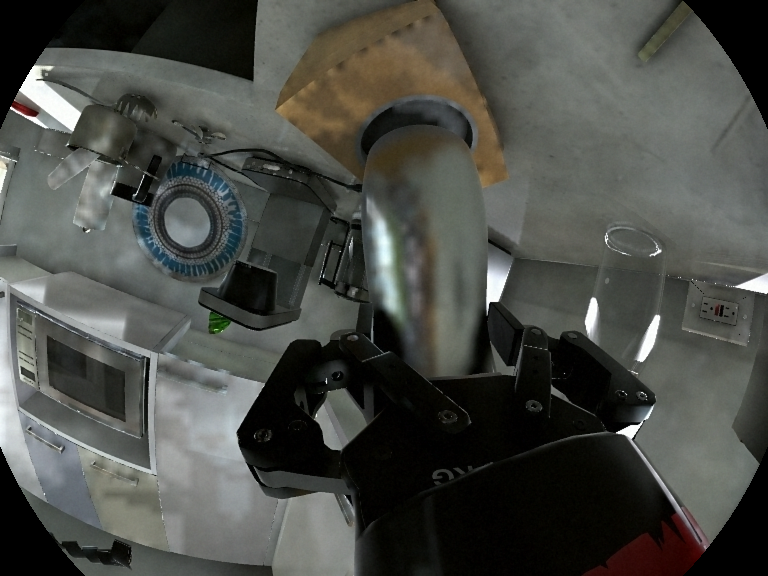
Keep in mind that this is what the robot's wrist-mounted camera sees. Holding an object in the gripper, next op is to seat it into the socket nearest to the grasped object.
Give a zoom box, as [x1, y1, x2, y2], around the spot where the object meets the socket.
[130, 60, 590, 520]
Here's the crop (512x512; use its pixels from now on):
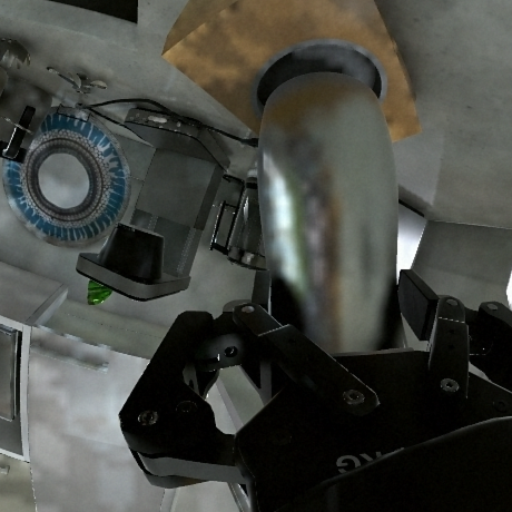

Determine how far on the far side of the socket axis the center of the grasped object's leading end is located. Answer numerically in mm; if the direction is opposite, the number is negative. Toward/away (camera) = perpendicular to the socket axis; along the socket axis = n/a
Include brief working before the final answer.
Leading end at (322, 110), socket at (320, 95)
Gap along the axis ≈ 6.7 mm
Pushed straight in, it lands at (320, 104)
Its miss has a component of 8.0 px to the far side
Scale that way ≈ 1.01 px/mm
Offset = 8.0 / 1.01 = 7.9 mm
Final answer: 7.9

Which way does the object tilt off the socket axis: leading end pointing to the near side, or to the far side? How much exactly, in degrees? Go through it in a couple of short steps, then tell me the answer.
If it were straight, the object would be seen about 46° from end-on
It's seen about 50° from end-on
Its tail end leans 50 - 46 = 4° to the far side, so its leading end points to the near side
Final answer: 4° to the near side
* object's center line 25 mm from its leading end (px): (324, 139)
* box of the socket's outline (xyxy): [256, 44, 381, 135]
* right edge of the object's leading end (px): (377, 104)
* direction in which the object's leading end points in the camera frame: [0.00, -0.97, 0.25]
